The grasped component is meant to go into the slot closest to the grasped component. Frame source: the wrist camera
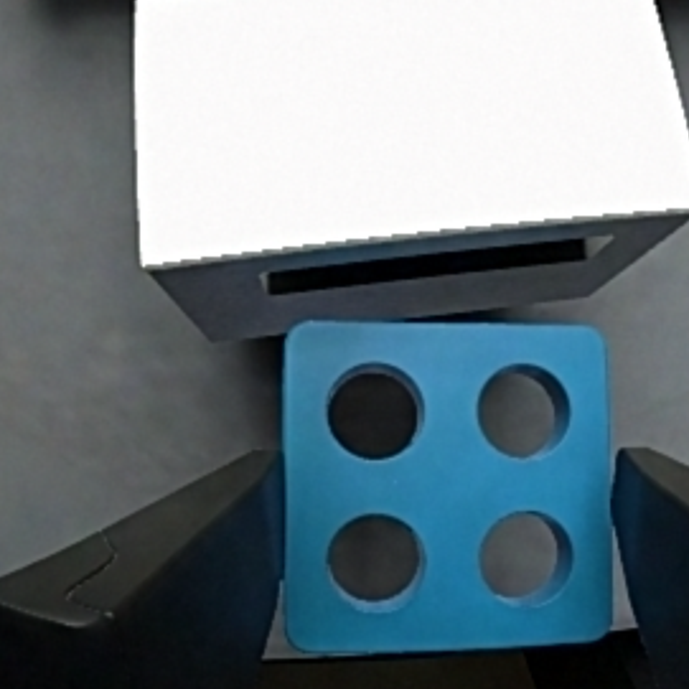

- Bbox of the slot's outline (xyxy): [258, 234, 616, 296]
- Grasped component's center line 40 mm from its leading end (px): (448, 616)
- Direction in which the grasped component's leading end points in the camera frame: [-0.01, -0.98, 0.18]
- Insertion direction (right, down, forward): [-0.14, -0.98, 0.15]
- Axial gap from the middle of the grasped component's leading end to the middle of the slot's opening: 9 mm
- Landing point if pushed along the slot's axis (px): (436, 265)
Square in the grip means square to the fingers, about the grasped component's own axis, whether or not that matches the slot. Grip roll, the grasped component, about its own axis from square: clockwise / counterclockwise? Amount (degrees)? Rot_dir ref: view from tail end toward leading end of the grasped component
Clockwise, 6.4°
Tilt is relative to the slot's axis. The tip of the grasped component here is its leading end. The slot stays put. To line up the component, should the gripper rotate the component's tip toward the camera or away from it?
Rotate the tip 1.6° toward the camera.
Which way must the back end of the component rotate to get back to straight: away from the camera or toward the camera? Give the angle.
Away from the camera, 1.6°
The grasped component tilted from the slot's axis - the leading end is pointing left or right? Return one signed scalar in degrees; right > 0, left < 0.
+7.7
